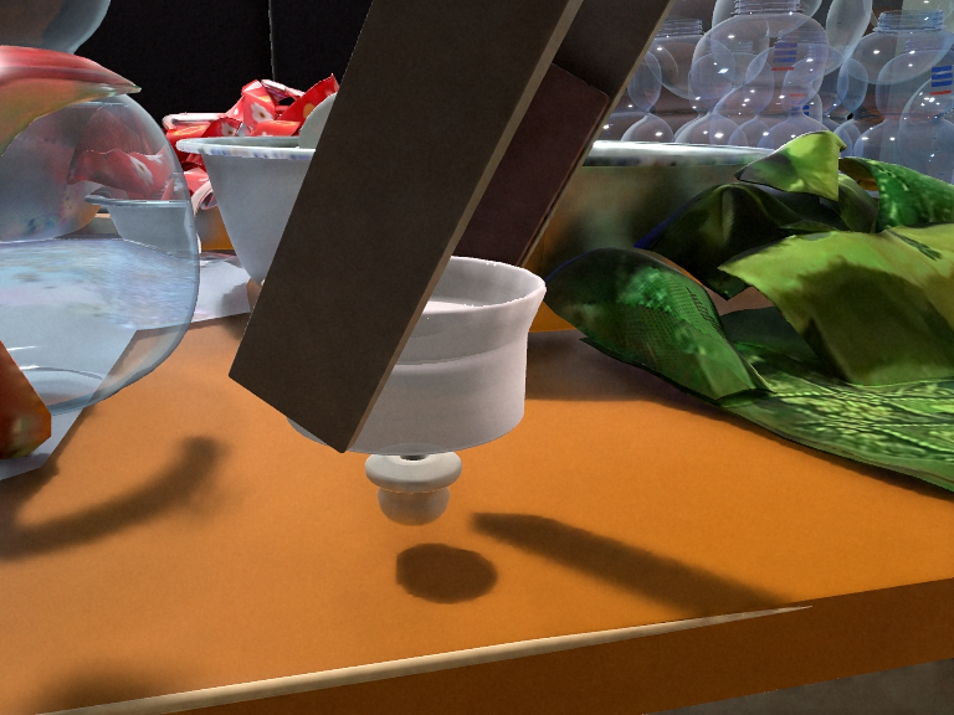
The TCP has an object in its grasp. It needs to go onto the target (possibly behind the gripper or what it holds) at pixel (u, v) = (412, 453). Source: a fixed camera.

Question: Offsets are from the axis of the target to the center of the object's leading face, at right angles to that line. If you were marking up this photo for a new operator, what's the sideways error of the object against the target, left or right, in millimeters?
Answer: Left, 1.0 mm

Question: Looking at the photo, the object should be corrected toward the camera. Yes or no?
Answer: Yes

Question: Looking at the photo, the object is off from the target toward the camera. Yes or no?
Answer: No

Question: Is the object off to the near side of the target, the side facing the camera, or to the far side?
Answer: far
